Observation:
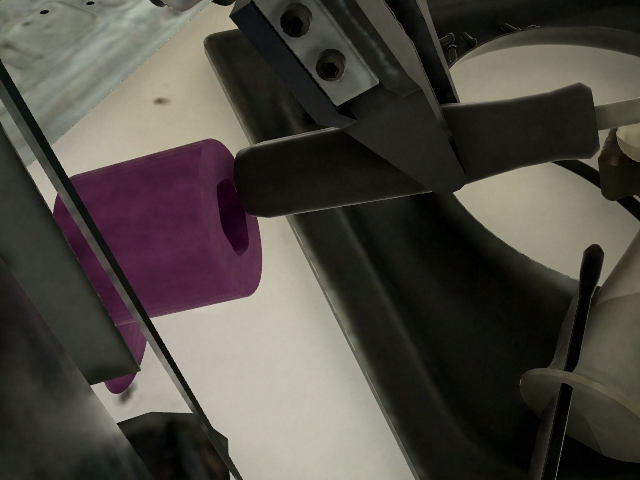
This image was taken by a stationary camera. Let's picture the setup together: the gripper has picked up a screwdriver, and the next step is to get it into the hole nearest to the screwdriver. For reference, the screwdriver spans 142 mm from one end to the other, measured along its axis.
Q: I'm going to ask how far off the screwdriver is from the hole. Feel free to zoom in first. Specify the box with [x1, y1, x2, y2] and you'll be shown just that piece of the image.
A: [150, 0, 530, 380]
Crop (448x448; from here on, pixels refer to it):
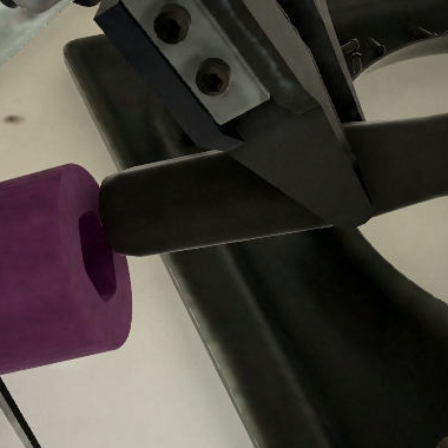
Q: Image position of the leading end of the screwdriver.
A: (110, 216)
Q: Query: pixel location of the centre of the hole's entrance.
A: (98, 255)
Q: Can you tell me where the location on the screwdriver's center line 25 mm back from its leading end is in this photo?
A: (226, 195)
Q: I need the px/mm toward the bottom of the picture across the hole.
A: 5.0
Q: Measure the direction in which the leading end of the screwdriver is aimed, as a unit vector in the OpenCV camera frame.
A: [-0.93, 0.14, 0.33]
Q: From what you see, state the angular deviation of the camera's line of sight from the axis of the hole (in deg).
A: 72
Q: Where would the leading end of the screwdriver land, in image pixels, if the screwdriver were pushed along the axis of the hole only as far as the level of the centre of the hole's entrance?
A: (97, 220)
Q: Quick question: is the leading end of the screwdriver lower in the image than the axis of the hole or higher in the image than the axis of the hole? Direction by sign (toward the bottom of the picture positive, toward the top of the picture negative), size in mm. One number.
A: -7.0
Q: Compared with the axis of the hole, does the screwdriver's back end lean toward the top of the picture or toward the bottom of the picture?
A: down
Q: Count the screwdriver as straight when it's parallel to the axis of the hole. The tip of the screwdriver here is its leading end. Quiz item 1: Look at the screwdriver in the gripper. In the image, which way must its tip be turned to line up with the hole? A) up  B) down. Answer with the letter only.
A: B
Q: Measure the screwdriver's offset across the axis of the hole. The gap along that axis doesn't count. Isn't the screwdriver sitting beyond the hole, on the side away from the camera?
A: Yes
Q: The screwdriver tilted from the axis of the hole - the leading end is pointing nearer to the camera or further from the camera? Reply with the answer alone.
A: further
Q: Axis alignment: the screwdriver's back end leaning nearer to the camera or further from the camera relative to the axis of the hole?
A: nearer
